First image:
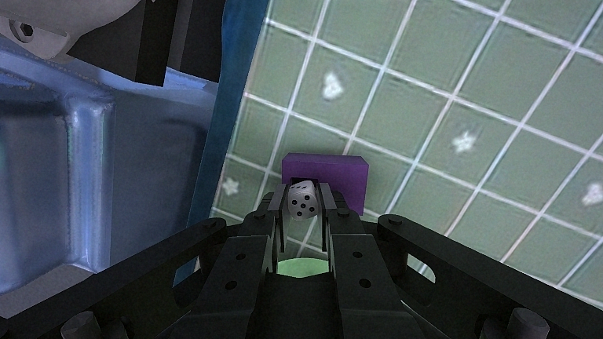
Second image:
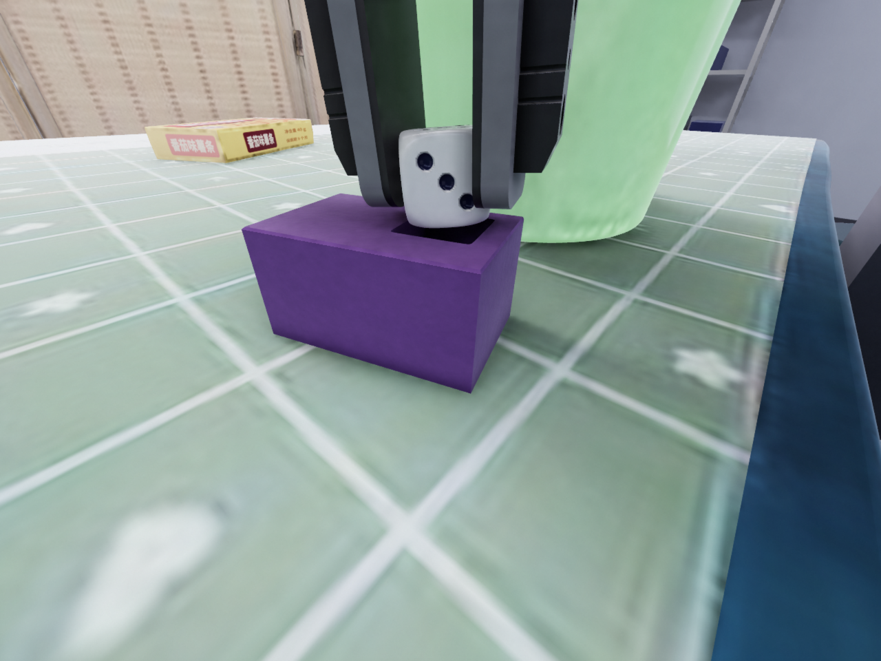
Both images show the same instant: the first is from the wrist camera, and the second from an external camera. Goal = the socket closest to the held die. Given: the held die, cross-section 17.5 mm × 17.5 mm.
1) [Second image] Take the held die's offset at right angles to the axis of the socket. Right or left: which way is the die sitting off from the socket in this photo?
right
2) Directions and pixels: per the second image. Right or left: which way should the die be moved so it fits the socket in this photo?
left
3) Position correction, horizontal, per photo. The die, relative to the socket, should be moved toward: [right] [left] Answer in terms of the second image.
Left
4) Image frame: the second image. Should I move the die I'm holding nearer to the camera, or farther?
I should move it nearer.
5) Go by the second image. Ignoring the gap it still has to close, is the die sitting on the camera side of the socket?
No
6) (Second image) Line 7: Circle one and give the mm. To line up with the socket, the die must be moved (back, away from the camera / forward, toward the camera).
Forward, toward the camera, 1.4 mm
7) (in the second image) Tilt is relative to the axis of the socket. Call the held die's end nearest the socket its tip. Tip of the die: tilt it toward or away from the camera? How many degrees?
Away, 2°
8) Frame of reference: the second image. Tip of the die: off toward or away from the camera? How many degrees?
Toward, 2°
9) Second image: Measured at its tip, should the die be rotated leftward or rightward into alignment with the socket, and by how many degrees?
Leftward, 5°
